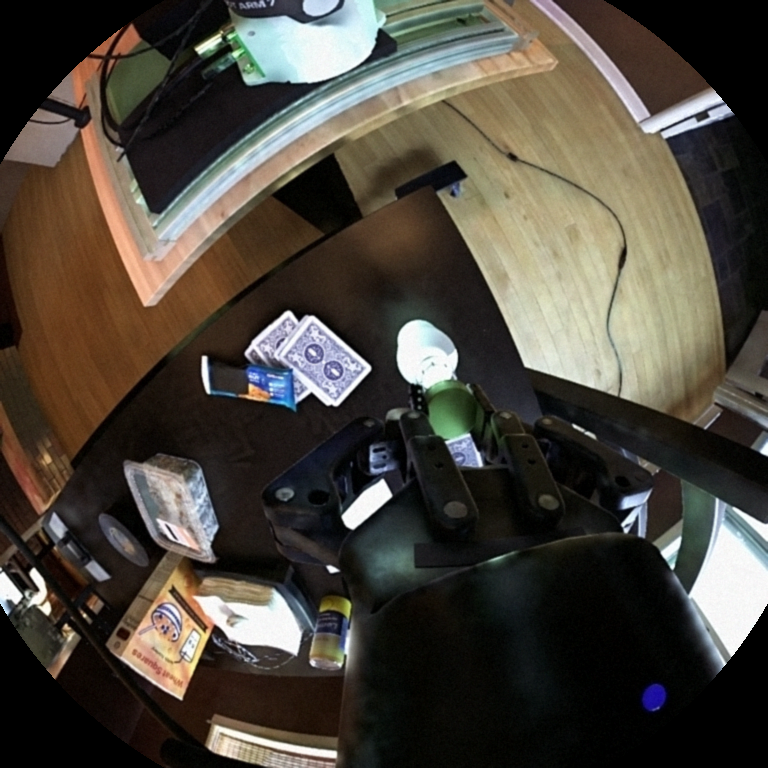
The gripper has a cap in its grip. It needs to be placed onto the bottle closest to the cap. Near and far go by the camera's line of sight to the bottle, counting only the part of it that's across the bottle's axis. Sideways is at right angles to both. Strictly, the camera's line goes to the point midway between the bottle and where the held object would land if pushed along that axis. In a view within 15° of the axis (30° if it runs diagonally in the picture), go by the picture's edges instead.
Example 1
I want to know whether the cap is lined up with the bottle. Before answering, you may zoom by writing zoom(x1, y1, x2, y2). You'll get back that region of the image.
zoom(410, 340, 510, 440)
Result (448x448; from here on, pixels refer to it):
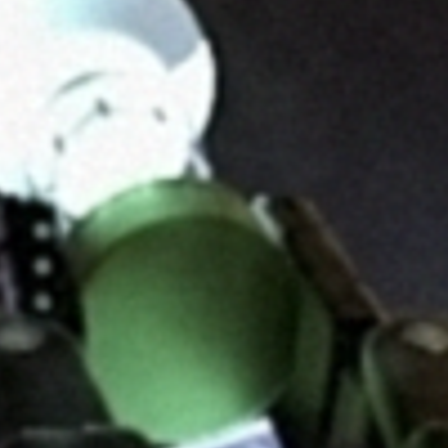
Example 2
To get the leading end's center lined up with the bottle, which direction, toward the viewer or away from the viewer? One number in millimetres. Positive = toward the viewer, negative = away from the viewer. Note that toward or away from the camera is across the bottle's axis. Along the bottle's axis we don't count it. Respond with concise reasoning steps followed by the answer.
Leading end at (164, 284), bottle at (129, 192)
Gap along the axis ≈ 23.6 mm
Pushed straight on, it lands at (136, 221)
Its miss has a component of 29.6 px away from the viewer
Scale that way ≈ 7.04 px/mm
Offset = 29.6 / 7.04 = 4.2 mm
So: 4.2
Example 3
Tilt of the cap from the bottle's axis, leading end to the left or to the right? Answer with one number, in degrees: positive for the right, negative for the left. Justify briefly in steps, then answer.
Leading end at (164, 284)
10 mm back along its center line: (179, 316)
If it were straight, that would be at (178, 316)
The difference has a component of 0.7 px to the right
At about 8.96 px/mm, that's 0.7 / 8.96 = 0.1 mm
Its rear end leans asin(0.1 / 10) = 1° that way, so its leading end points to the left
So: -1
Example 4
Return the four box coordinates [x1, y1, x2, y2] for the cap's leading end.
[49, 173, 276, 389]
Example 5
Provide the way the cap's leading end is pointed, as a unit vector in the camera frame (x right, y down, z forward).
[0.03, -0.29, 0.96]
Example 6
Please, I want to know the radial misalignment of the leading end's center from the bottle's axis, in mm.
4.3 mm
